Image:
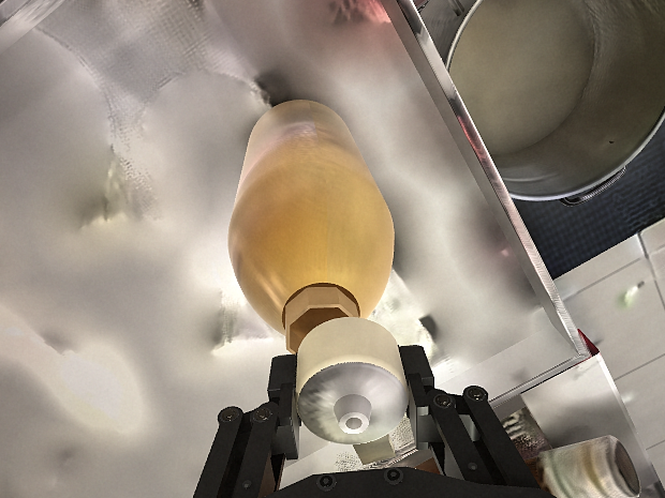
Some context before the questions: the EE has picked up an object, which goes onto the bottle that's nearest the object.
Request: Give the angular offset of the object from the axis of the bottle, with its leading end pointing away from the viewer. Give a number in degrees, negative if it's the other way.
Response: +1
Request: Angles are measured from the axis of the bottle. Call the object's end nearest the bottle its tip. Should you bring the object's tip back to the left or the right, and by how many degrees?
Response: The left, 5°
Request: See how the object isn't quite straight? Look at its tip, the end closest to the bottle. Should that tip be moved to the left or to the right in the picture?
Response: Left
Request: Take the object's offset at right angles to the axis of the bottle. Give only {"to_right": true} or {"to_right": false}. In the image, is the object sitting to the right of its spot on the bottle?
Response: {"to_right": true}
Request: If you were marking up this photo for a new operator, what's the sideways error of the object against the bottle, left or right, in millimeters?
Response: Right, 7.9 mm
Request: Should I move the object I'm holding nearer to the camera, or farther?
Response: I should move it farther.
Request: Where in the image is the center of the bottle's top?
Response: x=323, y=335
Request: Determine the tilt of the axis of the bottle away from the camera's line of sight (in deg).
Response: 37
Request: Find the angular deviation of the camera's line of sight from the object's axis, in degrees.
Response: 39
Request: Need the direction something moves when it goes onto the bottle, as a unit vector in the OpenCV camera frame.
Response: [-0.10, -0.43, 0.90]
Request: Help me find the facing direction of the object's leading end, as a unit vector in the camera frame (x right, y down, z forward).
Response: [-0.01, -0.43, 0.90]
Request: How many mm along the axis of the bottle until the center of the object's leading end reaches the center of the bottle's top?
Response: 18.8 mm
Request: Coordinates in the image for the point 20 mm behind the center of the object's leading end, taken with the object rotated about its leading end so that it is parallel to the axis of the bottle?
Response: x=356, y=397
